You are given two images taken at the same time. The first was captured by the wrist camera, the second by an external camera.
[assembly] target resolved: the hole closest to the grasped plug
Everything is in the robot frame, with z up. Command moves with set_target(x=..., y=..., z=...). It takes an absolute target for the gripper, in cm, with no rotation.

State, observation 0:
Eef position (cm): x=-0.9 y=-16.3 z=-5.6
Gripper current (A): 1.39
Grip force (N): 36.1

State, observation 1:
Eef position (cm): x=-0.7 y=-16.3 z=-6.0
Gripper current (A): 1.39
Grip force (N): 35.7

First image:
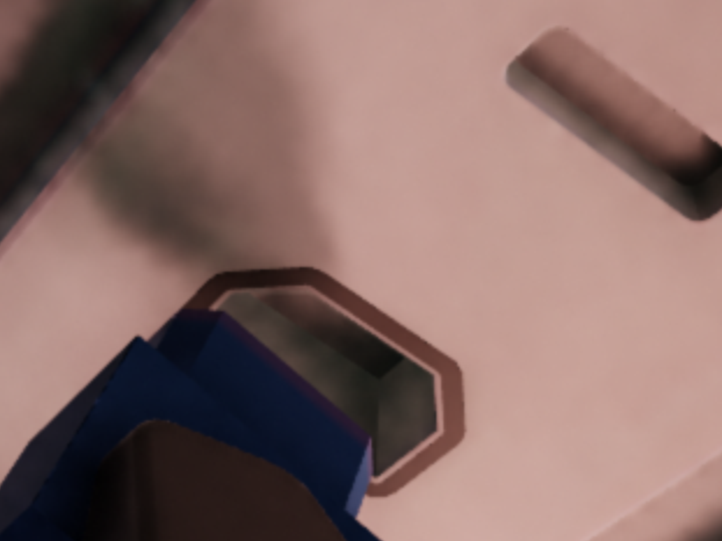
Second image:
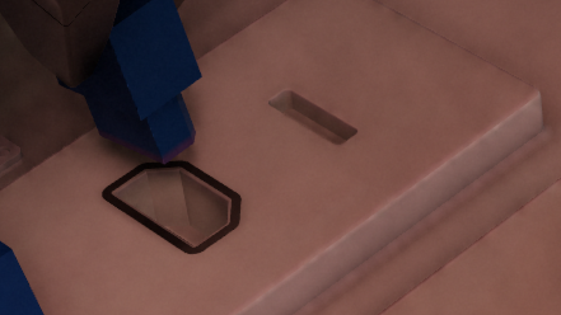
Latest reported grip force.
35.7 N
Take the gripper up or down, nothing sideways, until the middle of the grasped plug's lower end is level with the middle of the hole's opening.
set_target(x=-0.7, y=-16.3, z=-6.9)
